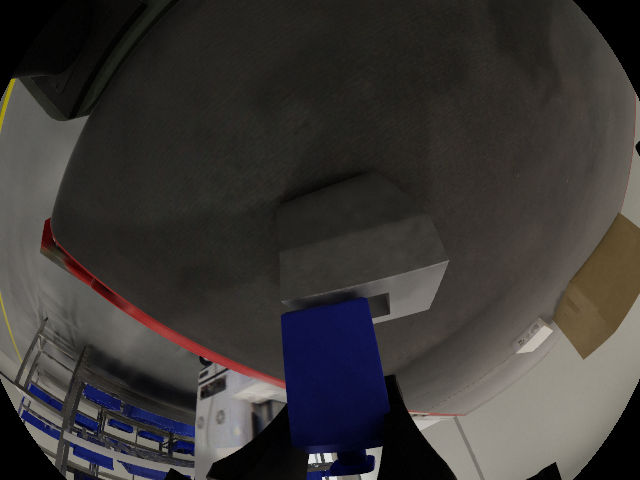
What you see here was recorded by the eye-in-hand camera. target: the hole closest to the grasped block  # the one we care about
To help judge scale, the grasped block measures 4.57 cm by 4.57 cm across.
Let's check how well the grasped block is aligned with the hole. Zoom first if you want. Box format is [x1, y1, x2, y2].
[140, 210, 410, 480]
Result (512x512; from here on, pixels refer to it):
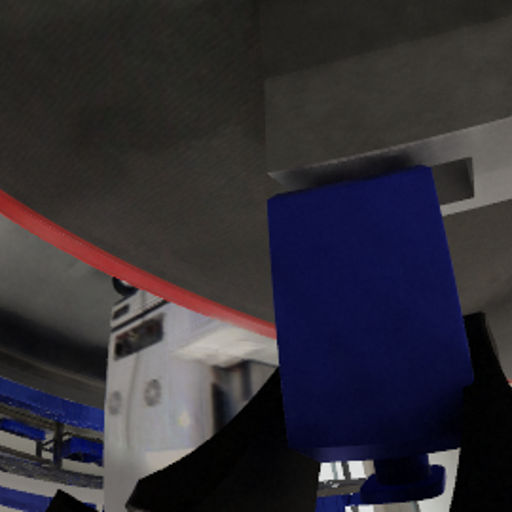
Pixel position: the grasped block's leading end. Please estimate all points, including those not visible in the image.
(362, 202)
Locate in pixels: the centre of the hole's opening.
(407, 195)
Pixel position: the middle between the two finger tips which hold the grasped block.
(393, 347)
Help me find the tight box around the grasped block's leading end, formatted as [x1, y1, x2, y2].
[267, 160, 437, 230]
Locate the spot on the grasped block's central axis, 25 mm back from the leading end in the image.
(374, 280)
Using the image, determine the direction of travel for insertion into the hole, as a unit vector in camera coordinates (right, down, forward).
[-0.11, -0.80, 0.58]
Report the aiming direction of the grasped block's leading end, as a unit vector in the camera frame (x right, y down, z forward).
[-0.12, -0.79, 0.60]
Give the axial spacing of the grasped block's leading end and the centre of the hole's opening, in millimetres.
5
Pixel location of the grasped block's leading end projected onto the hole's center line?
(410, 209)
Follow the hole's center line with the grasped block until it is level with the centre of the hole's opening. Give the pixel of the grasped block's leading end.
(360, 186)
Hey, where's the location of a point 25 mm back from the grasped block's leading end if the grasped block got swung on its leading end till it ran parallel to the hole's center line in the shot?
(373, 280)
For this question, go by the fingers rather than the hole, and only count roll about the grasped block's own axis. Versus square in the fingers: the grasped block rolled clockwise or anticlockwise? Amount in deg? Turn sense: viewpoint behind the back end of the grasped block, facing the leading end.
10° clockwise
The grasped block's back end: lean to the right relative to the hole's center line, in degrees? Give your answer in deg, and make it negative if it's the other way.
1
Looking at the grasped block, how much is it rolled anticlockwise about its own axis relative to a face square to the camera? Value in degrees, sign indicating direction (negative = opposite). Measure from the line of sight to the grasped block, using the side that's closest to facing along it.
9
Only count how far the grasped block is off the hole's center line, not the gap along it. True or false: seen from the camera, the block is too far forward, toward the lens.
True
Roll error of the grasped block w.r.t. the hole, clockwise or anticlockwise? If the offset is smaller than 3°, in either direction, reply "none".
none
